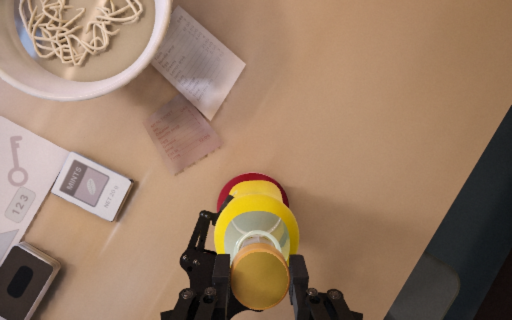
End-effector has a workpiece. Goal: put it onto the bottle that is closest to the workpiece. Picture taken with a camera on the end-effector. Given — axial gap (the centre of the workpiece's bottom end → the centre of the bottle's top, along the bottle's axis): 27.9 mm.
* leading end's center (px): (259, 271)
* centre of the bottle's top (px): (257, 260)
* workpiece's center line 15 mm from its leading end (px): (260, 278)
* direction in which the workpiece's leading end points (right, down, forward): [-0.03, 0.08, 1.00]
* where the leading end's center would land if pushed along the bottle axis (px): (258, 256)
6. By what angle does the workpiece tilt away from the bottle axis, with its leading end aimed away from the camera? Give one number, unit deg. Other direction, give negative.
5.9
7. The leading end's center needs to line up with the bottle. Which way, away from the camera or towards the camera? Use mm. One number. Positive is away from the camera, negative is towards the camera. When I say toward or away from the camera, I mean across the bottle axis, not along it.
3
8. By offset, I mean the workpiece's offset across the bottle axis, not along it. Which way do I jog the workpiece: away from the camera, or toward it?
away
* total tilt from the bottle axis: 6.1 deg
